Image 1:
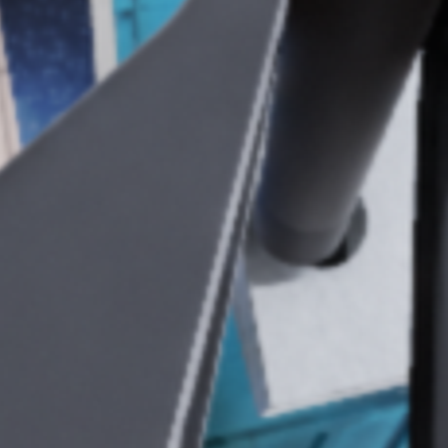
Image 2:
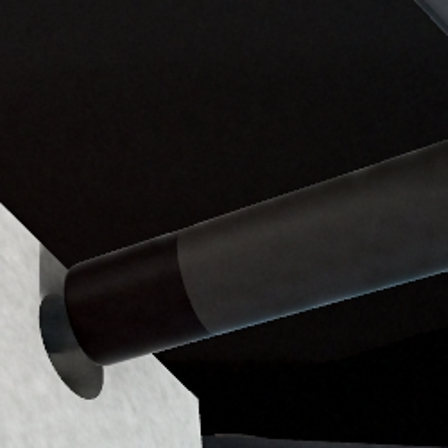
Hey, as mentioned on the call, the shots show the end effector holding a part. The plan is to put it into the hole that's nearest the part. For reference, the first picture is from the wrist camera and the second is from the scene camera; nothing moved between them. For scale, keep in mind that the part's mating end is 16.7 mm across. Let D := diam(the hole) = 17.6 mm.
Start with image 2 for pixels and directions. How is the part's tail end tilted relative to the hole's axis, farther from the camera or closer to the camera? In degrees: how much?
3.0 degrees farther

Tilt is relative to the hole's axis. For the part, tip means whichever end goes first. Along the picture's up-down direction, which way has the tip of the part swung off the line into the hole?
Upward

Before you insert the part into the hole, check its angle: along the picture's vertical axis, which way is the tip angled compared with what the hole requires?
Up

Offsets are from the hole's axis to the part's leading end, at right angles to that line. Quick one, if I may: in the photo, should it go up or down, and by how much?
Down, 3.3 mm

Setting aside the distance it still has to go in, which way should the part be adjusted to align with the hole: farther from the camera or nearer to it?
Nearer
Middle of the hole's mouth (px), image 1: (320, 219)
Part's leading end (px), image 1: (299, 222)
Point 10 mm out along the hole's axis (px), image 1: (326, 206)
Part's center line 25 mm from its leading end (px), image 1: (313, 168)
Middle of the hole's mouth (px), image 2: (72, 345)
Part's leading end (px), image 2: (86, 316)
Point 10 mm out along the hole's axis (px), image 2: (126, 322)
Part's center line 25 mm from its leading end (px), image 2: (237, 270)
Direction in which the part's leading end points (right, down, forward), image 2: [-0.85, 0.30, 0.44]
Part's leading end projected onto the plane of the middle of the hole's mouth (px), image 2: (71, 323)
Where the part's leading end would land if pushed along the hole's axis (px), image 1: (297, 225)

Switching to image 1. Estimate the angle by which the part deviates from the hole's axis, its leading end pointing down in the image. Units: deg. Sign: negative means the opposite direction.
7.0

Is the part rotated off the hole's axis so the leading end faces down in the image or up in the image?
Down

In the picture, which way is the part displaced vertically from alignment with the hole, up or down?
Down

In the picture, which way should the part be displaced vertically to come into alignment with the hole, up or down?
Up
